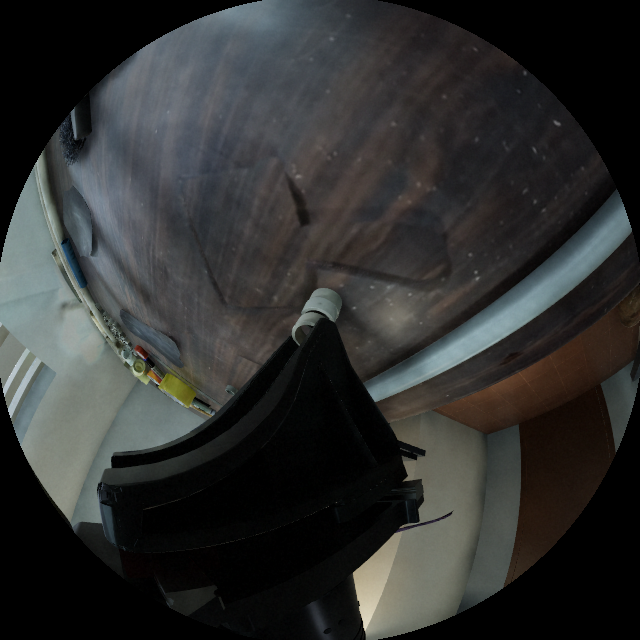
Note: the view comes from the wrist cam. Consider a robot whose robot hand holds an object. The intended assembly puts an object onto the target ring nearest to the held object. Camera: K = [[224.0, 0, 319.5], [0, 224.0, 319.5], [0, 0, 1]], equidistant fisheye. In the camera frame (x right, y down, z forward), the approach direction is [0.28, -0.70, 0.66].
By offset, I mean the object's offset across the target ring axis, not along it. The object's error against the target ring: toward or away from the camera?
Away
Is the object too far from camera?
Yes
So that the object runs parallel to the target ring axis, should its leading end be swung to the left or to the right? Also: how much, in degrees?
3.5° left
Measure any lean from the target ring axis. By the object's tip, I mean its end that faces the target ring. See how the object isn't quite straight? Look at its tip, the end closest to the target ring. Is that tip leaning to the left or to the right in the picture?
Right
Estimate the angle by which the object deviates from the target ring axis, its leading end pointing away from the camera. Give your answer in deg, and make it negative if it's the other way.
12.9
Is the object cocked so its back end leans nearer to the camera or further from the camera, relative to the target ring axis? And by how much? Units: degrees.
12.9° nearer
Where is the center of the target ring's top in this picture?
[316, 320]
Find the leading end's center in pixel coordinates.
[314, 327]
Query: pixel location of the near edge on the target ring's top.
[321, 309]
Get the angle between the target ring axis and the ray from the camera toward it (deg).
49.3
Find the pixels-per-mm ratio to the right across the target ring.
1.7
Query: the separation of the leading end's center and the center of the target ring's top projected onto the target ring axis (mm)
4
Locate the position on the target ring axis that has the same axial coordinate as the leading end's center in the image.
[315, 325]
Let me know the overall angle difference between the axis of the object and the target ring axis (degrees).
13.3
